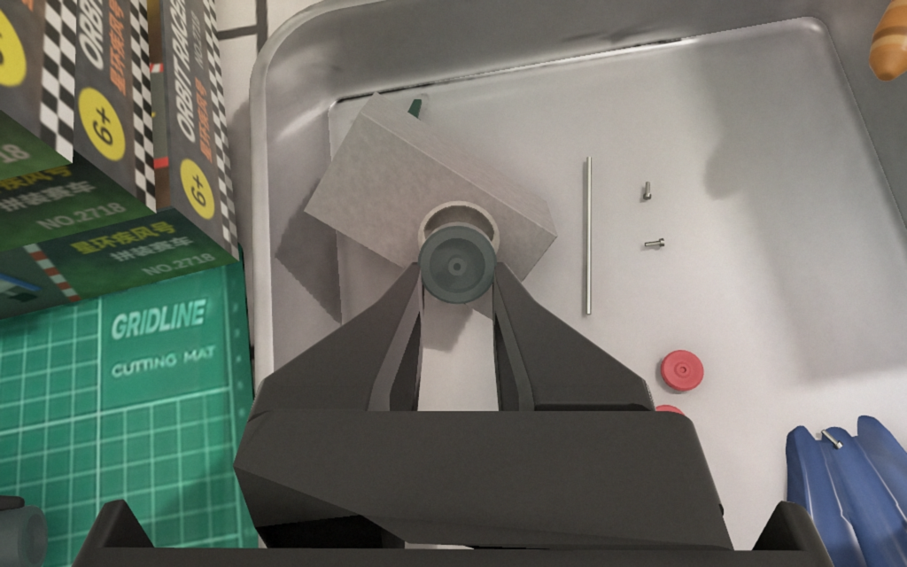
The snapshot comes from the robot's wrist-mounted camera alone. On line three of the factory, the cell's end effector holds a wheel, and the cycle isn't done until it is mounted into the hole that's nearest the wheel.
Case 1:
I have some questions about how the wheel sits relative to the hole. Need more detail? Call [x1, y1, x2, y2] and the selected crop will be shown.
[370, 180, 540, 350]
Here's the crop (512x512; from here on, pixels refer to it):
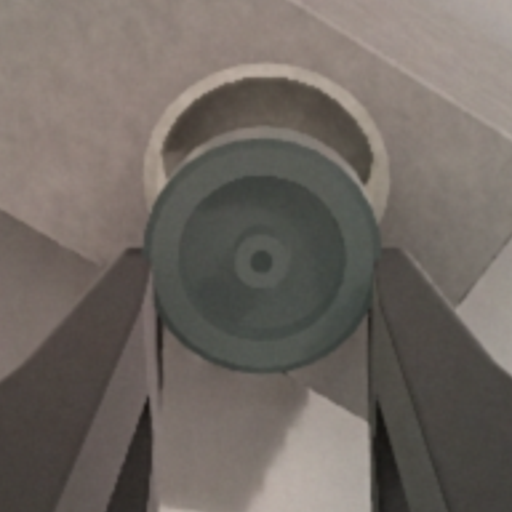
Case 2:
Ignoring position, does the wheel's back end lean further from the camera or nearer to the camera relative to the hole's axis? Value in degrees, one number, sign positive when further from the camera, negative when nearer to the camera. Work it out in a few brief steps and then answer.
If it were straight, the wheel would be seen about 24° from end-on
It's seen about 10° from end-on
Its back end leans 24 - 10 = 14° nearer to the camera, so its leading end points further from the camera
Answer: -14
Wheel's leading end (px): (263, 238)
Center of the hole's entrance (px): (266, 180)
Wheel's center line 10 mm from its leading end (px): (262, 257)
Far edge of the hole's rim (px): (262, 279)
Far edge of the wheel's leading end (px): (258, 348)
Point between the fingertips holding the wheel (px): (264, 299)
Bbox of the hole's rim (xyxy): [158, 77, 375, 278]
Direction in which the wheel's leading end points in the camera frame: [0.02, -0.20, 0.98]
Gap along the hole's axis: 14.2 mm
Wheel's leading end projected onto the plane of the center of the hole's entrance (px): (266, 180)
